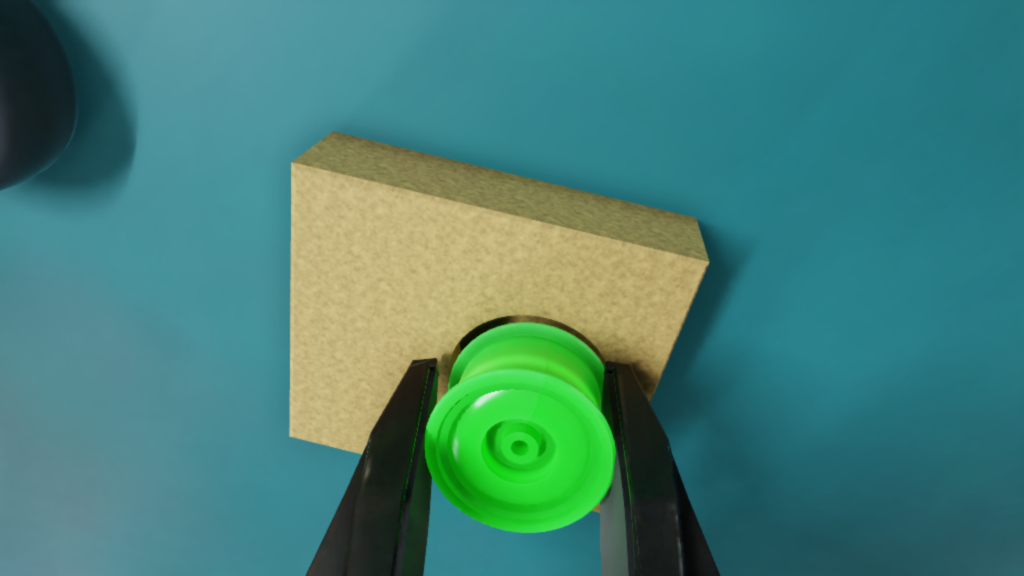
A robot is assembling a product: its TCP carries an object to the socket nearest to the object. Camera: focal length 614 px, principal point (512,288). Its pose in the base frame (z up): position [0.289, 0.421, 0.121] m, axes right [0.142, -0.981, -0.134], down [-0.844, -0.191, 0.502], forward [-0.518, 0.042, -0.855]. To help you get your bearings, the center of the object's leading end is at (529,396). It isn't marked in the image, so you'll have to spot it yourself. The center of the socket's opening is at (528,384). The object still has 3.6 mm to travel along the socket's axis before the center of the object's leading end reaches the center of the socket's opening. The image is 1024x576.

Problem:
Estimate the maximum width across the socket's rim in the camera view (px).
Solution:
164
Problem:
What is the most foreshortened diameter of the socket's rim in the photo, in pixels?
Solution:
128
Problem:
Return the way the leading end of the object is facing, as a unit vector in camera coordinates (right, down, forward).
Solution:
[0.13, -0.35, 0.93]
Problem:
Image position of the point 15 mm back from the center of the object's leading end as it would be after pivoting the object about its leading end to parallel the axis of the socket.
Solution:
(520,449)
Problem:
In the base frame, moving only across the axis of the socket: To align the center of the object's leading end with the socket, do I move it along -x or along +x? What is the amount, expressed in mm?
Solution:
0.2 mm +x
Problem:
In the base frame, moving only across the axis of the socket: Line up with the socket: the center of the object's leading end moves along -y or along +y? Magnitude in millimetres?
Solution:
0.7 mm +y
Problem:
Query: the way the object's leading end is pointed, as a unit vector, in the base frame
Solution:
[-0.17, -0.02, -0.99]
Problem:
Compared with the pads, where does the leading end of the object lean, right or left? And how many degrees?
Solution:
4.7 degrees right
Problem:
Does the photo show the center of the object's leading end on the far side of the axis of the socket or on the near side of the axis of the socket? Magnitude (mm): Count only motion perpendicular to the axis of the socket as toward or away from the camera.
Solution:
0.2 mm to the far side
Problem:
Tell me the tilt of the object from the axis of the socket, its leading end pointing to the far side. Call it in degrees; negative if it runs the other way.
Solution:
9.8
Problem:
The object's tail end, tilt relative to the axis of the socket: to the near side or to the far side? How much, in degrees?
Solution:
9.8 degrees to the near side
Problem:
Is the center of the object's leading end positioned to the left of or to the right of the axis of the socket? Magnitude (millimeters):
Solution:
0.7 mm right
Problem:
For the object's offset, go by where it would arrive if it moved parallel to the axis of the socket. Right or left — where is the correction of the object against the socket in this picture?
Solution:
Left
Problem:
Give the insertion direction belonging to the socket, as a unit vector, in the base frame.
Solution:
[0.00, 0.00, -1.00]
